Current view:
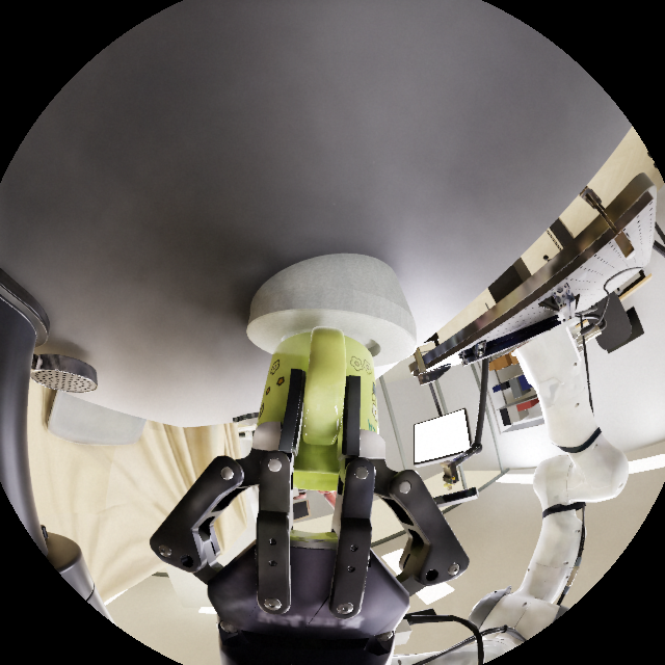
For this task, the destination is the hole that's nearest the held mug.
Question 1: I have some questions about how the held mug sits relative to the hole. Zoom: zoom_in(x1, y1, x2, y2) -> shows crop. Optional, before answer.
zoom_in(220, 270, 460, 510)
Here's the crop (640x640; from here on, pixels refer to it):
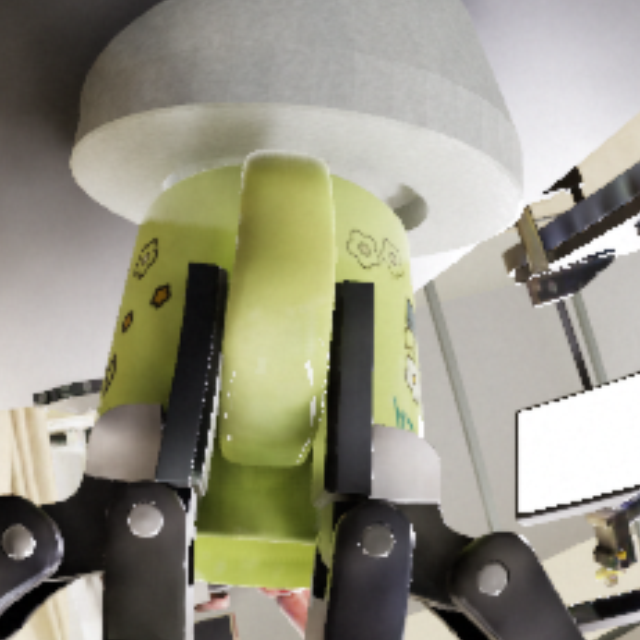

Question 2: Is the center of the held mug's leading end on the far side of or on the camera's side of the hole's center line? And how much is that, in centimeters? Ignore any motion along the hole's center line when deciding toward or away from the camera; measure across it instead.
Hard to tell from this view: somewhere between 1.20 cm to the camera's side and 0.10 cm to the far side. I'd look again from closer, or from another side.

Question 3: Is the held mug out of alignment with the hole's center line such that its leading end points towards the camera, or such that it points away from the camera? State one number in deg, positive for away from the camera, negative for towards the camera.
21

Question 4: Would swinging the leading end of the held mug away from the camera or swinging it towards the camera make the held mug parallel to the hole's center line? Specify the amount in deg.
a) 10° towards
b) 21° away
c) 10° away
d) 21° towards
d

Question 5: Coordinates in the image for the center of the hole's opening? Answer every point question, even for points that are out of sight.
(294, 207)

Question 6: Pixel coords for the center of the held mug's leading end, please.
(273, 252)

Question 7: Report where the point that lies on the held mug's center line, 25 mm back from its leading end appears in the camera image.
(267, 322)

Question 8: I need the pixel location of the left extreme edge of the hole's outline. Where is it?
(163, 194)

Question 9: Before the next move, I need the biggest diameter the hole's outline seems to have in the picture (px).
266 px

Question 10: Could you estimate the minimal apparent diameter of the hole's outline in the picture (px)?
84 px

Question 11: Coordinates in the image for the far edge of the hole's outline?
(290, 241)

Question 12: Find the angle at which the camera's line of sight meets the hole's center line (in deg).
72°

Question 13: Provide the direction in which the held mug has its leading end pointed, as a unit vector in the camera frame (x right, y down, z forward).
[0.04, -0.74, 0.68]

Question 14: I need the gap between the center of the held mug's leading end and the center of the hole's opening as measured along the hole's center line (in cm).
1.78 cm

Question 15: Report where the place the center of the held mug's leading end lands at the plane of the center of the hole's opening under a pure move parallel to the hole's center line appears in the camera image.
(278, 198)

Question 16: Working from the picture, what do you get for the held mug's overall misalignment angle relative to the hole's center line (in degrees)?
21°
